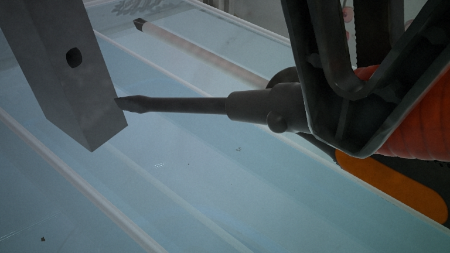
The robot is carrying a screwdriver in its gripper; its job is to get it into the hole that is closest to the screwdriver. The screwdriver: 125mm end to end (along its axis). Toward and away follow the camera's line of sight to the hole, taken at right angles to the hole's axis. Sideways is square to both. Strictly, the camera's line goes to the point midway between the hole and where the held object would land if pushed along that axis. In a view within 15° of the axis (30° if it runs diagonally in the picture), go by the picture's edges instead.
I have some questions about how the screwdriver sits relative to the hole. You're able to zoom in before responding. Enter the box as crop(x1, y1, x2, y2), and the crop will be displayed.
crop(40, 10, 220, 190)
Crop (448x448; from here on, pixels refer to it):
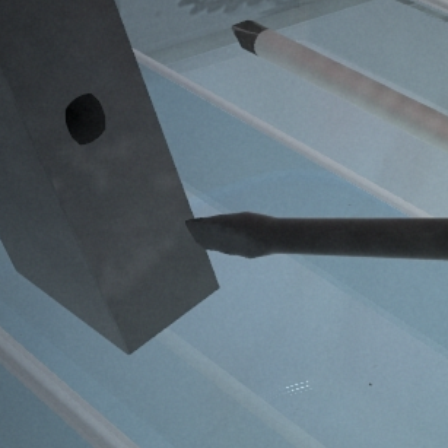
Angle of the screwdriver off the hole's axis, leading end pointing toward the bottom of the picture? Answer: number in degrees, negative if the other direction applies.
+18
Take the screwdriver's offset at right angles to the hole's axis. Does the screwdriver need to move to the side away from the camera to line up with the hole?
No
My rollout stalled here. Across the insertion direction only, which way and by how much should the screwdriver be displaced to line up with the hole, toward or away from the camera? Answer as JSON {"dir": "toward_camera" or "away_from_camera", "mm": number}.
{"dir": "toward_camera", "mm": 8}
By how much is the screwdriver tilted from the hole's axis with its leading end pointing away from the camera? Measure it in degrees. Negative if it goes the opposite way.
+12
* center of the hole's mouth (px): [85, 119]
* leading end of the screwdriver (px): [193, 233]
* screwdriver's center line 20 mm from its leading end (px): [298, 236]
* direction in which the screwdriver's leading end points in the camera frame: [-0.74, -0.04, 0.67]
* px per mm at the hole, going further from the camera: 6.3
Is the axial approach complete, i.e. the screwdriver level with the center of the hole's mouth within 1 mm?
no
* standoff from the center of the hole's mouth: 20 mm
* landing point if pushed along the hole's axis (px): [104, 177]
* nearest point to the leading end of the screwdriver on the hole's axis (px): [176, 173]
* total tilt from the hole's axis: 22°
